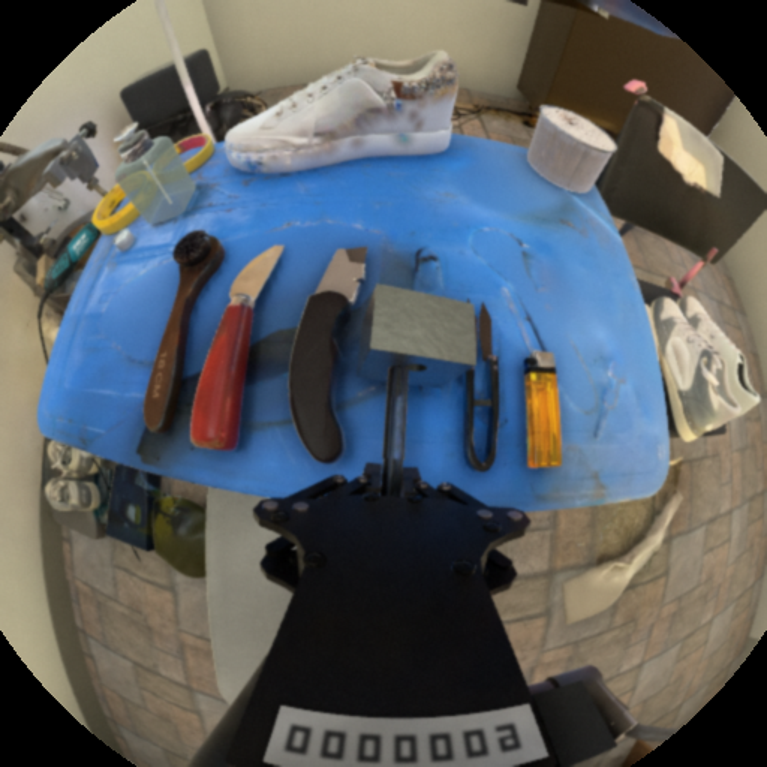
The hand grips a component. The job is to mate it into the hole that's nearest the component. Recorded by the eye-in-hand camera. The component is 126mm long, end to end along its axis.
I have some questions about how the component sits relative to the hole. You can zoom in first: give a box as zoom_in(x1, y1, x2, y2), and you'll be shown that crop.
zoom_in(330, 310, 480, 460)
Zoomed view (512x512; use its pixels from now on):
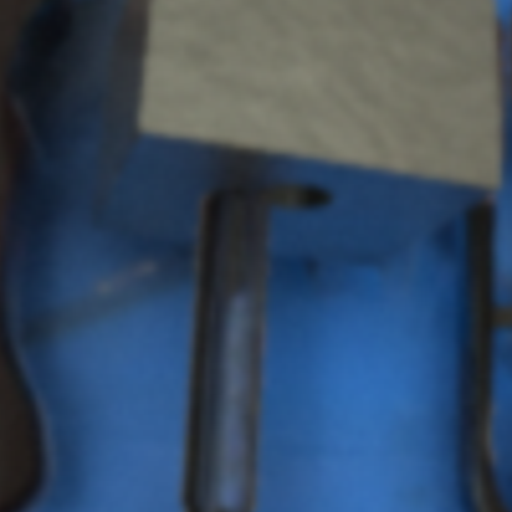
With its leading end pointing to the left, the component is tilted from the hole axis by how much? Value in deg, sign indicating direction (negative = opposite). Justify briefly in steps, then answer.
Leading end at [235, 195]
30 mm back along its center line: [223, 383]
If it were straight, that would be at [223, 383]
The difference has a component of 0.6 px to the left
At about 6.62 px/mm, that's 0.6 / 6.62 = 0.1 mm
Its tail end leans asin(0.1 / 30) = 0° that way
Answer: 0
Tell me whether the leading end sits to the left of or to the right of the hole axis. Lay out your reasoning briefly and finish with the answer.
Leading end at [235, 195], hole at [295, 197]
Gap along the axis ≈ 1.3 mm
Pushed straight in, it lands at [236, 188]
Its miss has a component of 59.1 px to the left
Scale that way ≈ 6.25 px/mm
Offset = 59.1 / 6.25 = 9.5 mm
Answer: Left
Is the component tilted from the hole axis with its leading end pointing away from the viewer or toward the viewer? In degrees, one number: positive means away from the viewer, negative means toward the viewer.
0
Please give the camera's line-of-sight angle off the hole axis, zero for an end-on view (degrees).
70
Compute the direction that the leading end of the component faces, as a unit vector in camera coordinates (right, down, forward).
[0.08, -0.96, 0.28]
